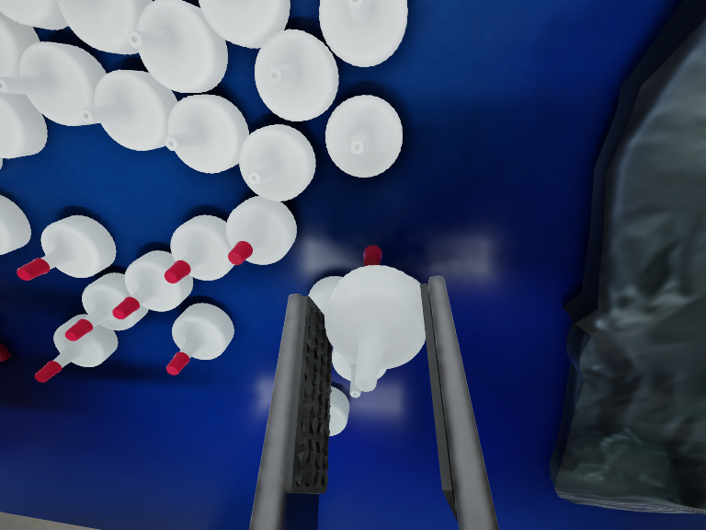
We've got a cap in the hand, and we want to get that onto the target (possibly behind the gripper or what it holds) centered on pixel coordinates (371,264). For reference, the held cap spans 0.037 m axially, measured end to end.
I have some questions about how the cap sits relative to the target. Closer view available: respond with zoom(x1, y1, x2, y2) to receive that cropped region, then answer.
zoom(310, 240, 450, 380)
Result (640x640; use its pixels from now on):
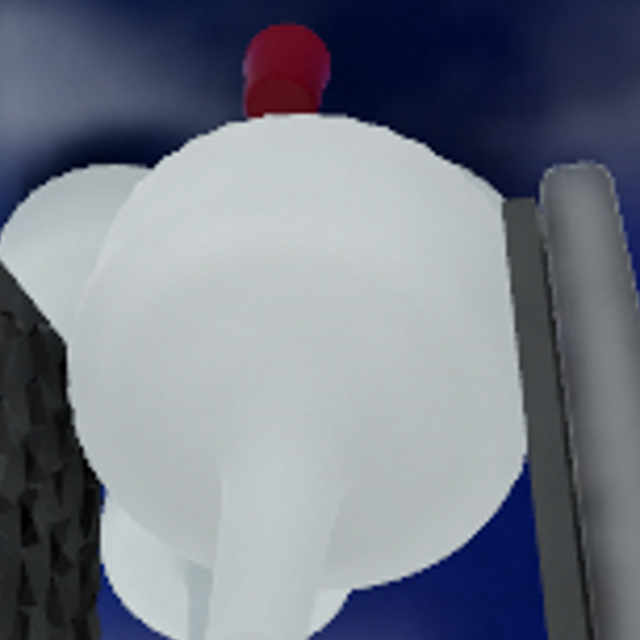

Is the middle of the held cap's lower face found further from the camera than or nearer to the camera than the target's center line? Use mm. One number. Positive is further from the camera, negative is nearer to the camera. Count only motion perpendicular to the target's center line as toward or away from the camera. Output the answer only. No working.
4

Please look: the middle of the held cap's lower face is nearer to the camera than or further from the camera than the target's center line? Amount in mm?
4 mm further

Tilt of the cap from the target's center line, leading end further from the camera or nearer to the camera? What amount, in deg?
1 deg further

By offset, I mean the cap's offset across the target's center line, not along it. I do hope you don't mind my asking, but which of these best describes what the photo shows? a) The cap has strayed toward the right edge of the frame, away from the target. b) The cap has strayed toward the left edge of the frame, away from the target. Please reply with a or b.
a

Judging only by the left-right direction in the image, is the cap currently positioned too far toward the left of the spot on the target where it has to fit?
No

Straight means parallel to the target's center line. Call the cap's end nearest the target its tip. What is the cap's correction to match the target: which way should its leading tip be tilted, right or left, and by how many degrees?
Left, 2 degrees
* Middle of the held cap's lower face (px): (311, 309)
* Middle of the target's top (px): (280, 109)
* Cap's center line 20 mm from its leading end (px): (284, 470)
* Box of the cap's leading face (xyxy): [99, 112, 531, 487]
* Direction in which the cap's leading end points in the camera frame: [0.15, -0.41, 0.90]
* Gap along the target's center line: 26 mm
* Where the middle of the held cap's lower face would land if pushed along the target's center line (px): (325, 152)
